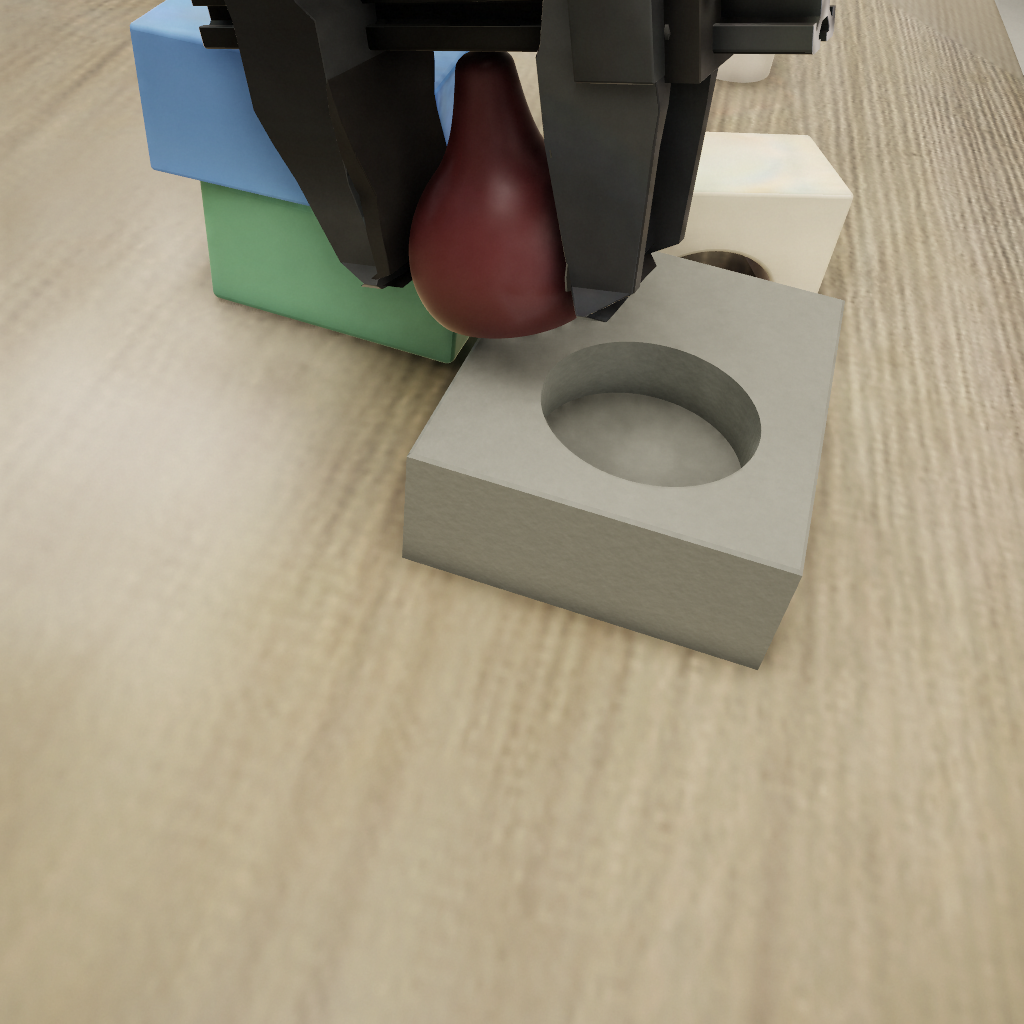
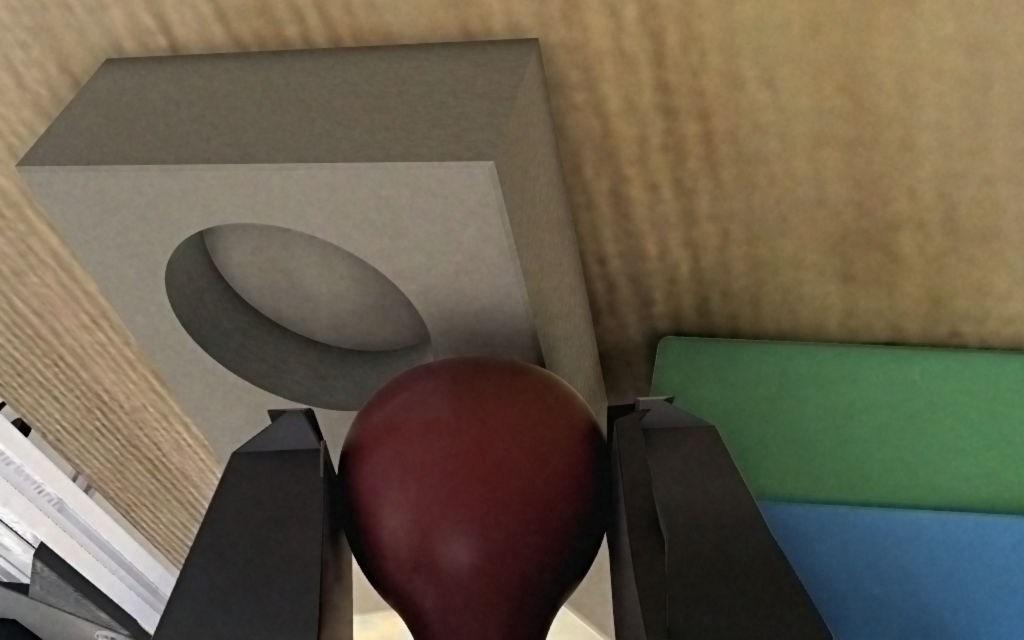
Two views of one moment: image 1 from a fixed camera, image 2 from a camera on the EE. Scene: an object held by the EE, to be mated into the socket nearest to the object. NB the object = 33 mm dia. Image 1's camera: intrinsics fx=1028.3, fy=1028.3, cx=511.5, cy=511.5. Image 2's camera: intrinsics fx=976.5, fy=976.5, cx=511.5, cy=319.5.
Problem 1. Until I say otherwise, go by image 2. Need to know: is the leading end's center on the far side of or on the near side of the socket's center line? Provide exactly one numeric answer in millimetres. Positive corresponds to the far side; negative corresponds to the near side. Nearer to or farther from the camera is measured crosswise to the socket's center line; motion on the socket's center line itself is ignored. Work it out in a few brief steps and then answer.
Image 2: leading end at (473, 421), socket at (298, 326)
Image 1: leading end at (513, 301), socket at (651, 408)
Let g be the gap along the axis, d the offset away from image 2's camera, and s the offset to the right in image 2
s ≈ 26.0 mm
In image 2 it looks 1.7 mm out along the axis: 0.82 g + 0.57 d - 0.07 s = 1.7
In image 1 it looks -27.4 mm across the axis (right is positive): 0.54 d - 0.84 s = -27.4
Solving: g = 11.4 mm, d = -10.3 mm
=> -10.3
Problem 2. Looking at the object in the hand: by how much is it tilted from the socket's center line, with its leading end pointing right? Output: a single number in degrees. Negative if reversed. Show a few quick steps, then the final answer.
Leading end at (473, 421)
20 mm back along its center line: (478, 569)
If it were straight, that would be at (430, 563)
The difference has a component of 46.8 px right
At about 8.74 px/mm, that's 46.8 / 8.74 = 5.4 mm
Its tail end leans asin(5.4 / 20) = 16° that way, so its leading end points left
=> -16
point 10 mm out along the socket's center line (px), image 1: (663, 362)
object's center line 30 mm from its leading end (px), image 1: (491, 123)
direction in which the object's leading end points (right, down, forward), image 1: [0.11, 0.80, 0.59]
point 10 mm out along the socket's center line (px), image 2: (271, 382)
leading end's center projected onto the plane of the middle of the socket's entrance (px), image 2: (494, 353)
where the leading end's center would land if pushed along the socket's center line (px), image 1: (506, 354)
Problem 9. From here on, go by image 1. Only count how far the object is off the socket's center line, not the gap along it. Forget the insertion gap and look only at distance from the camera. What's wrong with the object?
Too far from the camera.
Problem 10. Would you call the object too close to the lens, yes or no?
No
